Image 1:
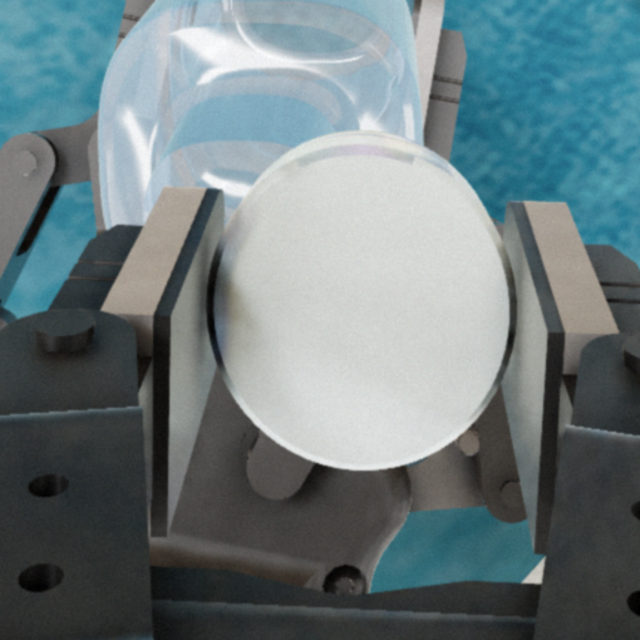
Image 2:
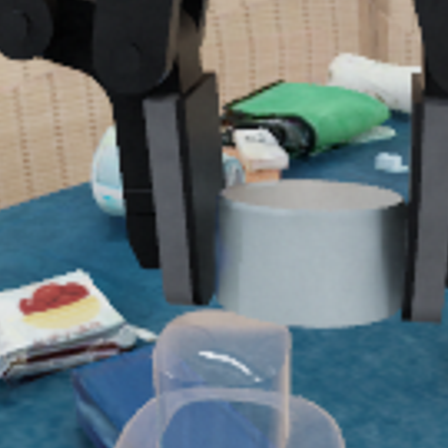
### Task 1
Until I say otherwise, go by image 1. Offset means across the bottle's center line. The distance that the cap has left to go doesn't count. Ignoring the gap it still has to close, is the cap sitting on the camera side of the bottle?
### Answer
Yes

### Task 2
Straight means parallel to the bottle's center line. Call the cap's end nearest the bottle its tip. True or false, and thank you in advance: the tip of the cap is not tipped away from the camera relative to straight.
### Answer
False

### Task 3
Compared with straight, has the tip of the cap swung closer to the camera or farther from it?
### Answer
farther

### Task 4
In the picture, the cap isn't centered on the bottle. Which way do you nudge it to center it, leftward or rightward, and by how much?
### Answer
Leftward, 15.9 mm
